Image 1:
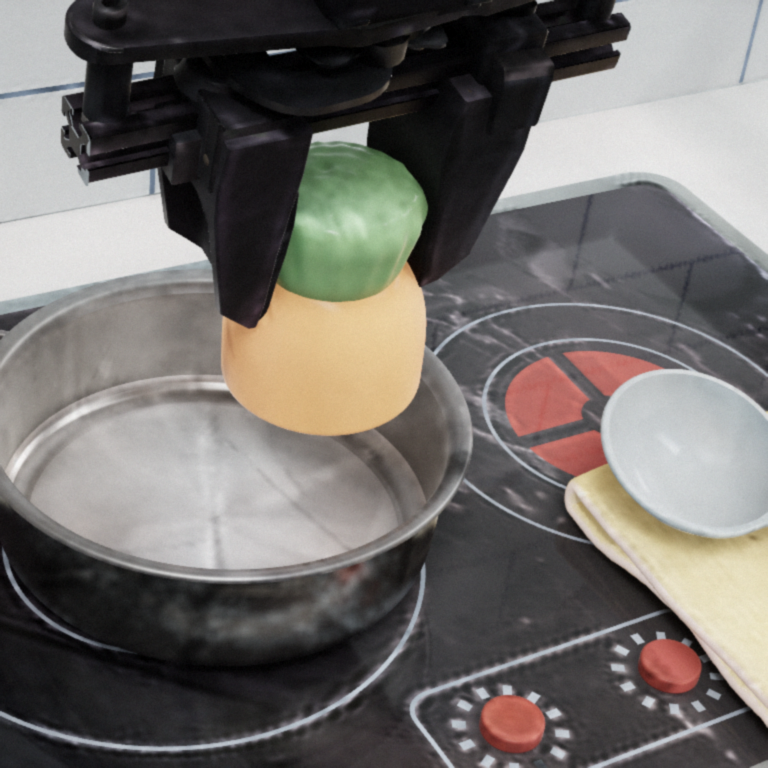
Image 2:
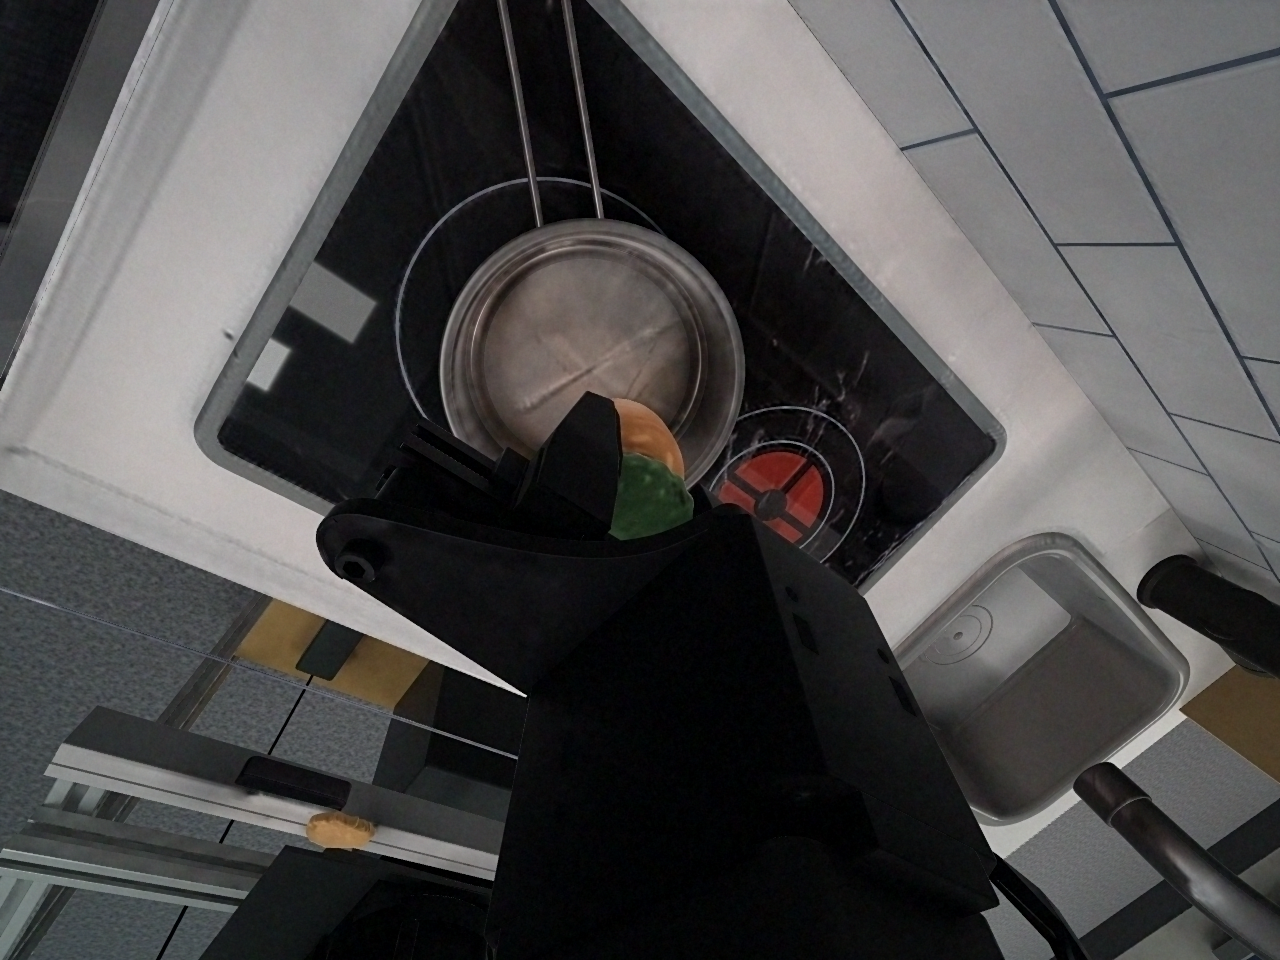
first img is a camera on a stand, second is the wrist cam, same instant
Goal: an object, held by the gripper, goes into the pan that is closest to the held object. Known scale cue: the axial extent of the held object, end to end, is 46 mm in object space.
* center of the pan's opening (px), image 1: [223, 412]
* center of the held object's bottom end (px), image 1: [320, 372]
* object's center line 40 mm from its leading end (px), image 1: [335, 194]
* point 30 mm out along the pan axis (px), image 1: [233, 284]
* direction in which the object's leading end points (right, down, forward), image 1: [-0.08, 0.77, 0.63]
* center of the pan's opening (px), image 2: [597, 389]
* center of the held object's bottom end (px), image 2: [615, 457]
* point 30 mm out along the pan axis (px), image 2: [610, 418]
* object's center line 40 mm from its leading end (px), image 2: [630, 518]
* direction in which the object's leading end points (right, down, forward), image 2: [-0.13, -0.40, 0.91]
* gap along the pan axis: 14 mm
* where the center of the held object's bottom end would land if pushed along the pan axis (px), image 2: [609, 441]
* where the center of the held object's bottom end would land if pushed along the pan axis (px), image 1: [313, 432]
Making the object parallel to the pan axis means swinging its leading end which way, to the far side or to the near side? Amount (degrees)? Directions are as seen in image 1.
near side, 2 degrees
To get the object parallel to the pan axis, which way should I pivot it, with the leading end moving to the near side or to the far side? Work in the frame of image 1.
near side
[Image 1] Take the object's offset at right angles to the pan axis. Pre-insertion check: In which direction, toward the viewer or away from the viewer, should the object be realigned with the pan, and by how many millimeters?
Away from the viewer, 3 mm
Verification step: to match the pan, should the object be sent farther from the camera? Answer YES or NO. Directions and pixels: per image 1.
YES
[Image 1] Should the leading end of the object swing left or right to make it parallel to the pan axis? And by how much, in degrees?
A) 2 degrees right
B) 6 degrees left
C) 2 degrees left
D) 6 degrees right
C
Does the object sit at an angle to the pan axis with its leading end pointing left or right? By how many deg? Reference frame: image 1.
right, 2 degrees
